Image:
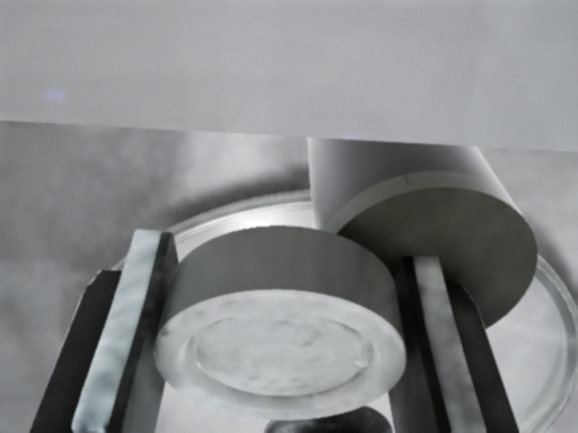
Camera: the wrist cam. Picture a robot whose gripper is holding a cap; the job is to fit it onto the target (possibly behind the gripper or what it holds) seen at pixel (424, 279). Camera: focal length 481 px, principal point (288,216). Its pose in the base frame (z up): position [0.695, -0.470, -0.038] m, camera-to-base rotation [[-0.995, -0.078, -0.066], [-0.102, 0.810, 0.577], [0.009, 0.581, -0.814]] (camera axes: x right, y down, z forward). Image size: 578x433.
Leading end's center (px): (282,303)
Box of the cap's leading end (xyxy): [169, 225, 395, 359]
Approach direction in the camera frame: [-0.01, -0.58, 0.81]
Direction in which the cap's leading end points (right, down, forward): [0.01, -0.70, 0.71]
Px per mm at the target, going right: 5.5
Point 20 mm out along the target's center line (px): (456,369)
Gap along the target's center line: 4 mm
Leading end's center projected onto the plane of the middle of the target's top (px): (282,287)
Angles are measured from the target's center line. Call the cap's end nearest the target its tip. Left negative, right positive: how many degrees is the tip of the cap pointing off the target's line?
3°
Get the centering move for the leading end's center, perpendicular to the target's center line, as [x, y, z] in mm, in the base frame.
[-26.2, -4.5, 0.0]
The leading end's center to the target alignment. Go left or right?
Right
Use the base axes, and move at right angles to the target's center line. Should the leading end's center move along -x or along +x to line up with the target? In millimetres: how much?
26 mm -x
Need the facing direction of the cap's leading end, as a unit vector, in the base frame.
[-0.01, -0.16, -0.99]
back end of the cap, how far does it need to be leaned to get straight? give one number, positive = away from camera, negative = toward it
-9°
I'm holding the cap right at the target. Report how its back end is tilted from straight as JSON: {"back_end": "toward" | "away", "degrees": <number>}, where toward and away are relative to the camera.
{"back_end": "away", "degrees": 9}
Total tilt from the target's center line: 9°
